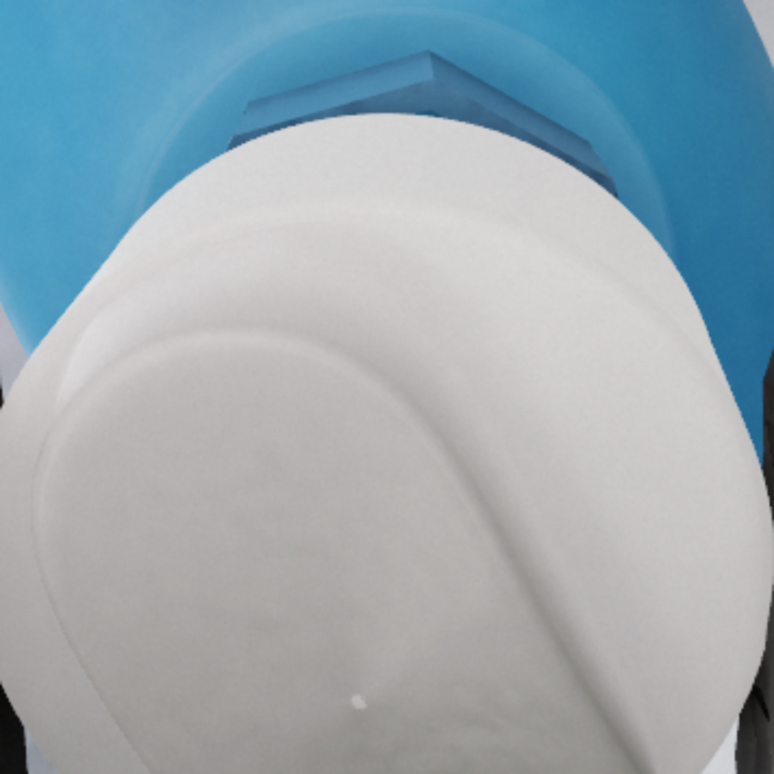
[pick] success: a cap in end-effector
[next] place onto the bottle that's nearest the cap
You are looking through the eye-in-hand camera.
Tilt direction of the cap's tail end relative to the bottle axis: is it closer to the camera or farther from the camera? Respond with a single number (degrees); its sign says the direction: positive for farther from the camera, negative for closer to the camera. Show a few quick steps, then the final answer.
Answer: Leading end at [393, 443]
20 mm back along its center line: [365, 643]
If it were straight, that would be at [394, 610]
The difference has a component of 33.3 px farther from the camera
At about 24.22 px/mm, that's 33.3 / 24.22 = 1.4 mm
Its tail end leans asin(1.4 / 20) = 4° that way, so its leading end points closer to the camera
=> 4
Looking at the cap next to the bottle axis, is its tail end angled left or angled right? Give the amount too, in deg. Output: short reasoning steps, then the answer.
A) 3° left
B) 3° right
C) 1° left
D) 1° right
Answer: Leading end at [393, 443]
20 mm back along its center line: [365, 643]
If it were straight, that would be at [394, 610]
The difference has a component of 30.0 px left
At about 26.48 px/mm, that's 30.0 / 26.48 = 1.1 mm
Its tail end leans asin(1.1 / 20) = 3° that way, so its leading end points right
=> A
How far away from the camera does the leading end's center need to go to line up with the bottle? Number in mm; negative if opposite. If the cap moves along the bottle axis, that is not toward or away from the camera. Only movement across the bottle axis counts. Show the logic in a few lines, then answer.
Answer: Leading end at [393, 443], bottle at [403, 344]
Gap along the axis ≈ 7.8 mm
Pushed straight on, it lands at [392, 396]
Its miss has a component of 51.4 px farther from the camera
Scale that way ≈ 18.78 px/mm
Offset = 51.4 / 18.78 = 2.7 mm
=> -2.7
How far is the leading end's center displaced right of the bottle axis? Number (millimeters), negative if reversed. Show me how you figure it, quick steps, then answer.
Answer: Leading end at [393, 443], bottle at [403, 344]
Gap along the axis ≈ 7.8 mm
Pushed straight on, it lands at [392, 396]
Its miss has a component of 12.2 px left
Scale that way ≈ 19.49 px/mm
Offset = 12.2 / 19.49 = 0.6 mm
=> -0.6
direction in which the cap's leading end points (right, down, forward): [0.01, -0.42, 0.91]
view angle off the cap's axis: 22°
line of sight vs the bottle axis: 15°
